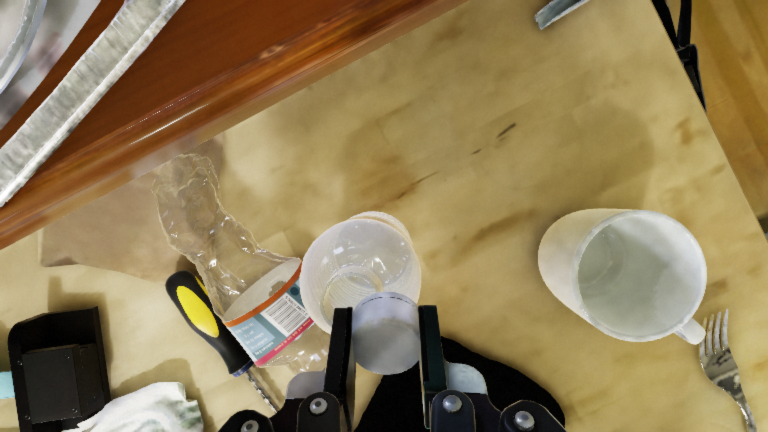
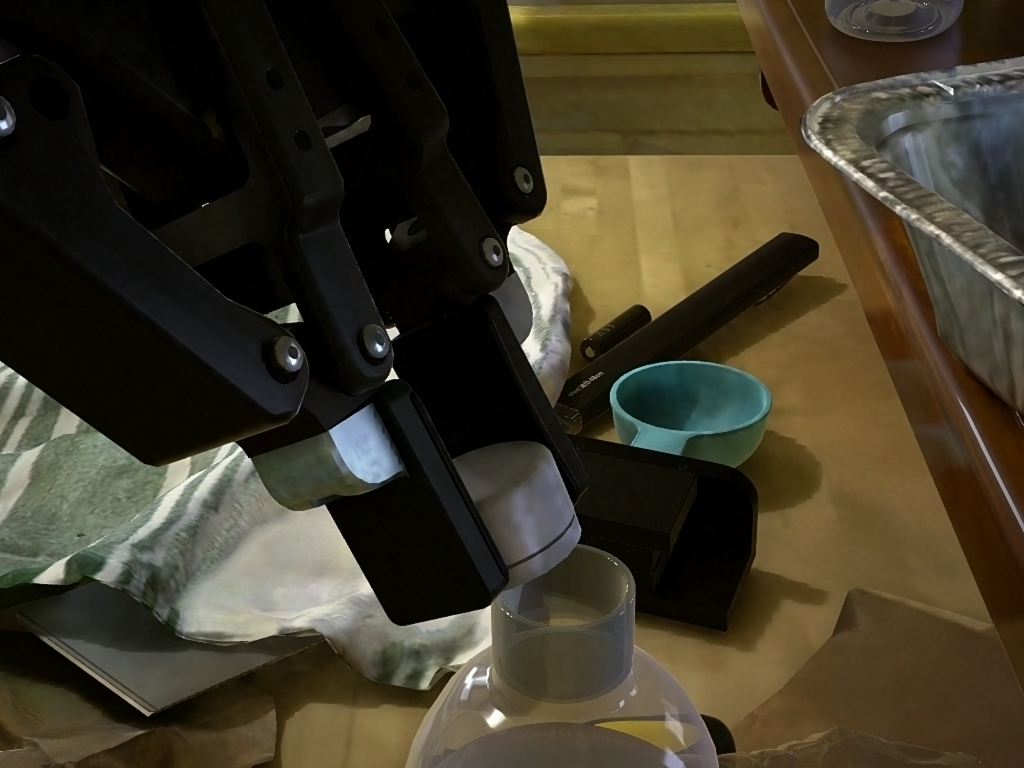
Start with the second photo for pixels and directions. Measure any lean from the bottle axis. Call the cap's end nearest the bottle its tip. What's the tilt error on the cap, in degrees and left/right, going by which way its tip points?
19° right
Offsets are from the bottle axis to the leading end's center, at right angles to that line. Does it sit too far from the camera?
No.
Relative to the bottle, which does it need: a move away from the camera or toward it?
away
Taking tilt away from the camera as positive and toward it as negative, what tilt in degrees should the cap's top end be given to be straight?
-11°
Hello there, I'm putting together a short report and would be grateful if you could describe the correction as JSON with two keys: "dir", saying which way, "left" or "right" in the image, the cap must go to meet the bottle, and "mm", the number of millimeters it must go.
{"dir": "right", "mm": 10}
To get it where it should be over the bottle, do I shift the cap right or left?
right
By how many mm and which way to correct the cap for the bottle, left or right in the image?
10 mm right
